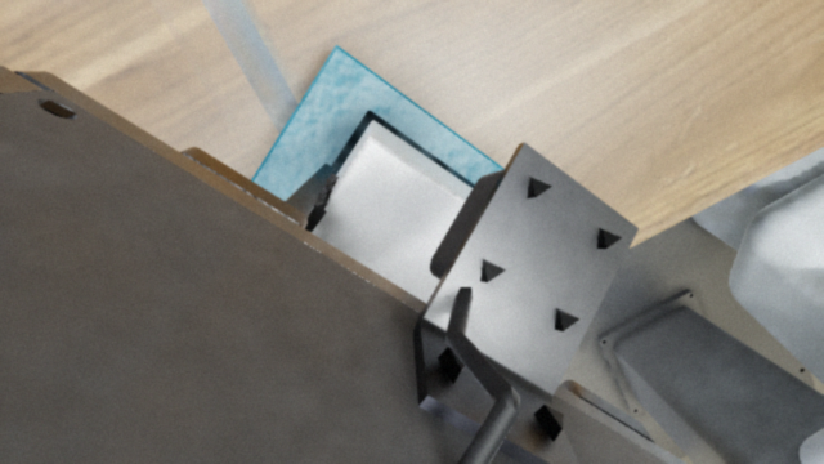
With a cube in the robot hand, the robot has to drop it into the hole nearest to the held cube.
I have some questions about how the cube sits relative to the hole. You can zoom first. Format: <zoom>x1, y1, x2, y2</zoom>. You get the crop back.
<zoom>190, 54, 600, 464</zoom>
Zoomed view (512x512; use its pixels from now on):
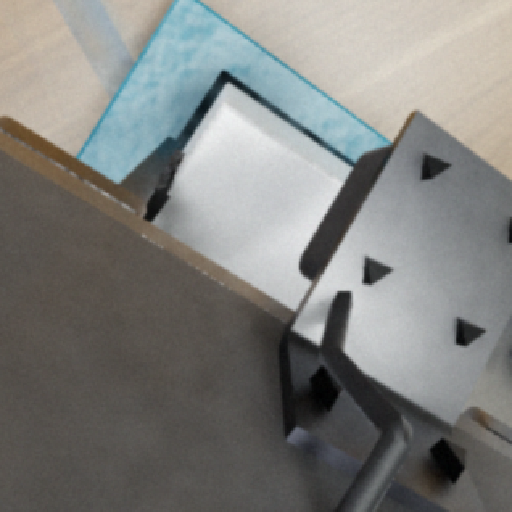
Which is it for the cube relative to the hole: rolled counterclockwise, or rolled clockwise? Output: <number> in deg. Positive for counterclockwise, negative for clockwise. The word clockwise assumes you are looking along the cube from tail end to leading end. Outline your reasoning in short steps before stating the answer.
Across its leading end, its midline runs from (177, 158) to (323, 252)
Matched to the hole, that would run from (178, 157) to (323, 253)
So it's rolled about 1° counterclockwise
So: 1
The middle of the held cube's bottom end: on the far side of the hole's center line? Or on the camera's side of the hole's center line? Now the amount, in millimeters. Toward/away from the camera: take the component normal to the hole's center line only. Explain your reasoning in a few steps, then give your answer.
Leading end at (253, 207), hole at (248, 200)
Gap along the axis ≈ 8.8 mm
Pushed straight in, it lands at (251, 201)
Its miss has a component of 1.3 px away from the camera
Scale that way ≈ 2.52 px/mm
Offset = 1.3 / 2.52 = 0.5 mm
So: Far side, 0.5 mm
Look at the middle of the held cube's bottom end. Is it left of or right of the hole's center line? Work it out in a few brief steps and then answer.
Leading end at (253, 207), hole at (248, 200)
Gap along the axis ≈ 8.8 mm
Pushed straight in, it lands at (251, 201)
Its miss has a component of 3.0 px right
Scale that way ≈ 2.61 px/mm
Offset = 3.0 / 2.61 = 1.1 mm
So: Right
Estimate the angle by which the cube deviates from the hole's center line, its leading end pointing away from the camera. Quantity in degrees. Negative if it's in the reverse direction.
0
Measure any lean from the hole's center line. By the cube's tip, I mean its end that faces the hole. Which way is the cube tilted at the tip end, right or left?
Right
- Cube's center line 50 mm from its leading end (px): (257, 255)
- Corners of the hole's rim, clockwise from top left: (222, 68), (373, 176), (270, 315), (119, 225)
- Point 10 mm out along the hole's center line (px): (249, 207)
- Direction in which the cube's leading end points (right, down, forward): [-0.07, -0.30, 0.95]
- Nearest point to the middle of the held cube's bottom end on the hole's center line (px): (249, 206)
